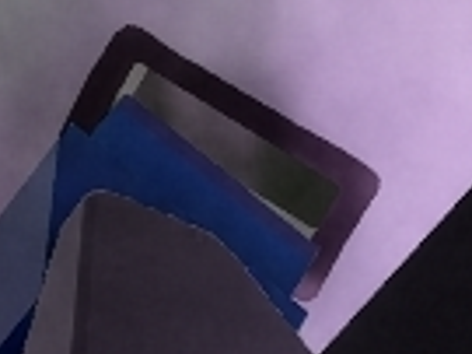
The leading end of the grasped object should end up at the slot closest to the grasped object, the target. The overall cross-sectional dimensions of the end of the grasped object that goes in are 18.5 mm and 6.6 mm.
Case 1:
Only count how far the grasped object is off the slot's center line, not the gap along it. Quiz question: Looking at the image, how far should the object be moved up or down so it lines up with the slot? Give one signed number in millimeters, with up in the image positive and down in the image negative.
+1 mm
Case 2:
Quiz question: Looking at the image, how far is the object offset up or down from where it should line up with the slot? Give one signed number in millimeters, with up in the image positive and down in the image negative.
-1 mm
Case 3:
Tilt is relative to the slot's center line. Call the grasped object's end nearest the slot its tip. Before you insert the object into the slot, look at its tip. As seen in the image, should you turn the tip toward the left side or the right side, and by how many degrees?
The left side, 8.2 degrees
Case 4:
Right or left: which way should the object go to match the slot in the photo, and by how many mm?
Left, 1 mm
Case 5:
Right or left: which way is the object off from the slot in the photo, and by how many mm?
Right, 1 mm
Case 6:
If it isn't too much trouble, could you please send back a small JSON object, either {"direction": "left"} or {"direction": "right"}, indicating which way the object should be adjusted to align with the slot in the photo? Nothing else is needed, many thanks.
{"direction": "left"}
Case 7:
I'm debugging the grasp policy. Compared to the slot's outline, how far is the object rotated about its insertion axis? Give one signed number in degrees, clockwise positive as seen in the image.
8.7°
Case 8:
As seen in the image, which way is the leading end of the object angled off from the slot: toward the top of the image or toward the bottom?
top
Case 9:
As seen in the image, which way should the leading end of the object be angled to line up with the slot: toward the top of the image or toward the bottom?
bottom
